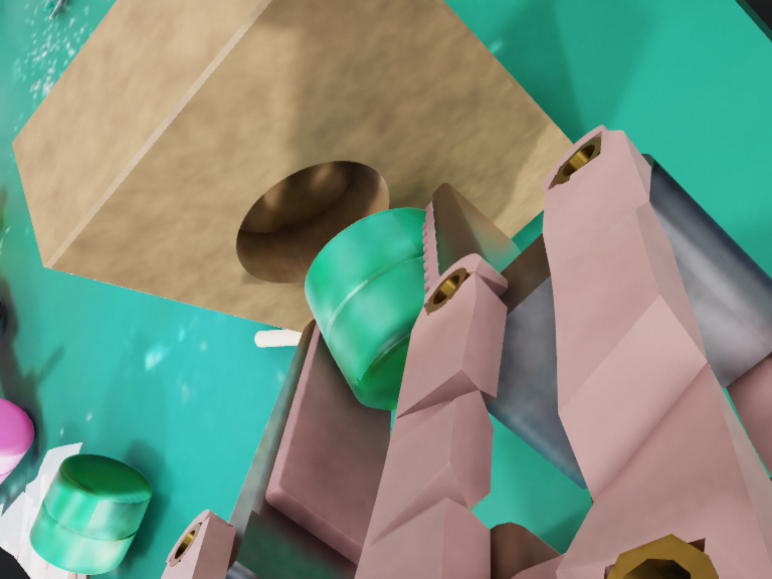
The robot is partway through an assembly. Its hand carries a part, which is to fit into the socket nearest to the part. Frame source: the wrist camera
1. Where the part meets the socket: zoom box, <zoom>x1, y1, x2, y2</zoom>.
<zoom>150, 0, 520, 370</zoom>
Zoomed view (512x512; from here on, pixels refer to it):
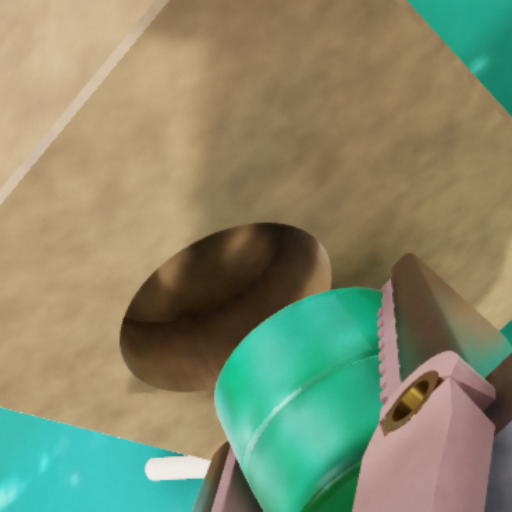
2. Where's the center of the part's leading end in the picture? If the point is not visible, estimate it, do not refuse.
[311, 362]
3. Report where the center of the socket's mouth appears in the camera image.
[229, 313]
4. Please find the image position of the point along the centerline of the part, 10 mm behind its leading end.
[340, 413]
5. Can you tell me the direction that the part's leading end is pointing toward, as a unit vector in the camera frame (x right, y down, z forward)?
[-0.43, -0.74, 0.52]
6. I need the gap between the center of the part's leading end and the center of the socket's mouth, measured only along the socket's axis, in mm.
10.5
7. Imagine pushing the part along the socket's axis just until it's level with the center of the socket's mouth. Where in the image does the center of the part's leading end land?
[281, 313]
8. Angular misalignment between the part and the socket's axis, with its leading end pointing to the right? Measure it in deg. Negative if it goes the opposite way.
1.0
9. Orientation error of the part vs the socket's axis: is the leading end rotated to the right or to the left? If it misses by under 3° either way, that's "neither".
neither
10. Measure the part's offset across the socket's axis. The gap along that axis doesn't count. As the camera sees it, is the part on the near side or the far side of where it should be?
the far side
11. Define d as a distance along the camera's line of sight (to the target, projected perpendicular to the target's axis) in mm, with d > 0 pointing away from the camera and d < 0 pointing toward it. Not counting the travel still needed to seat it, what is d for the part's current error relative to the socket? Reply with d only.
6.3
